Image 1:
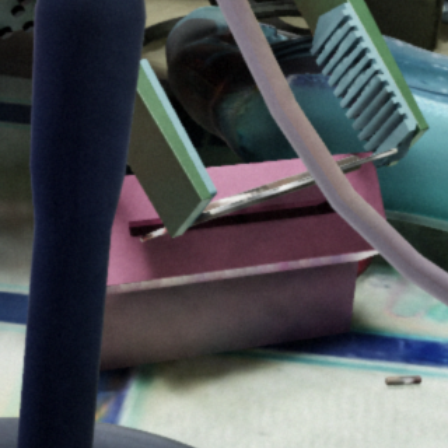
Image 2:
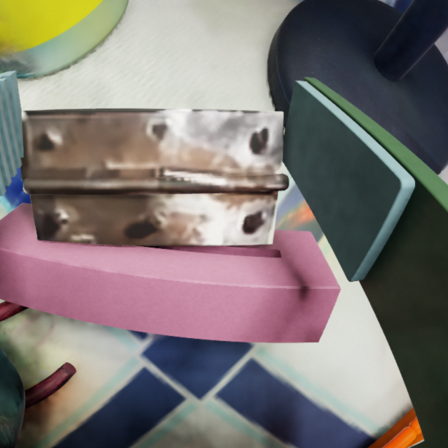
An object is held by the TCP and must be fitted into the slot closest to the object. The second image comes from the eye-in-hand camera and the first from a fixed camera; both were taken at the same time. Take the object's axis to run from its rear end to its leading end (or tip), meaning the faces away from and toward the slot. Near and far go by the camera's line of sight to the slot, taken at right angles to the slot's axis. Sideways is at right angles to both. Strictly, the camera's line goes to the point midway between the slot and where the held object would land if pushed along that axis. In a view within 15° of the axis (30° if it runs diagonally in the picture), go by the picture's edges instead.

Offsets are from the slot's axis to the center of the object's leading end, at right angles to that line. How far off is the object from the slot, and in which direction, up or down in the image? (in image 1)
2.6 mm up
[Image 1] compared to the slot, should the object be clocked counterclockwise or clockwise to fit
clockwise
